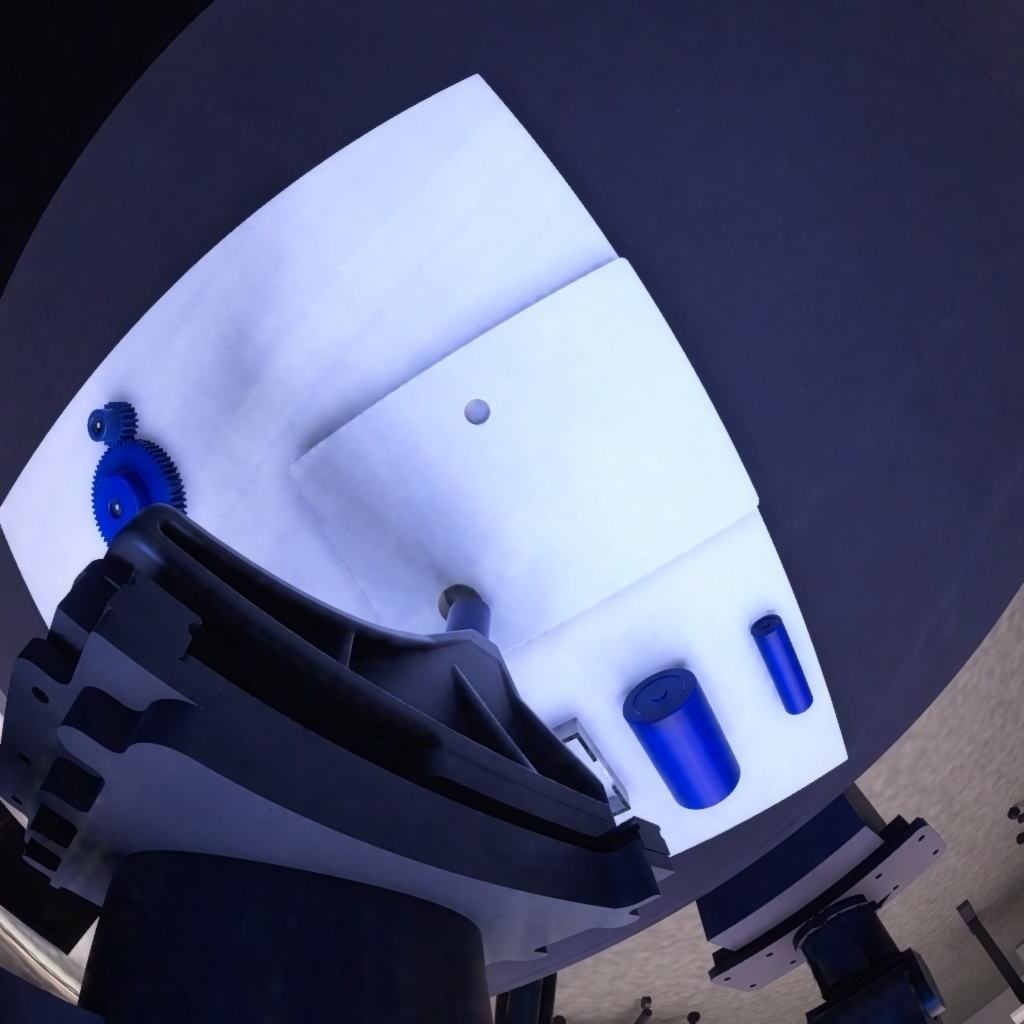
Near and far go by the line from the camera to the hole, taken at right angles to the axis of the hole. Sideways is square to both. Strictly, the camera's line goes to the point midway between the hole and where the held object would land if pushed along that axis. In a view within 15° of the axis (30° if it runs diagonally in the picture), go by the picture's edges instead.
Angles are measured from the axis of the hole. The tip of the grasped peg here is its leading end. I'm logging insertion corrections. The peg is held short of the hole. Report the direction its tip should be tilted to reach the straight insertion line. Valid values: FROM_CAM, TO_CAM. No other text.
FROM_CAM
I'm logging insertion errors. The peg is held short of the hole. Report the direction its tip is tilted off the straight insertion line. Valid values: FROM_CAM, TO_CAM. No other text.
TO_CAM
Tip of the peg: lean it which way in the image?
Right
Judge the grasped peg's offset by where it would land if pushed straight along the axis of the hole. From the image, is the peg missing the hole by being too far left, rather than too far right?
No
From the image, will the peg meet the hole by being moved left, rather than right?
Yes
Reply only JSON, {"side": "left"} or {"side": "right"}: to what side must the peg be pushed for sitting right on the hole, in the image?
{"side": "left"}
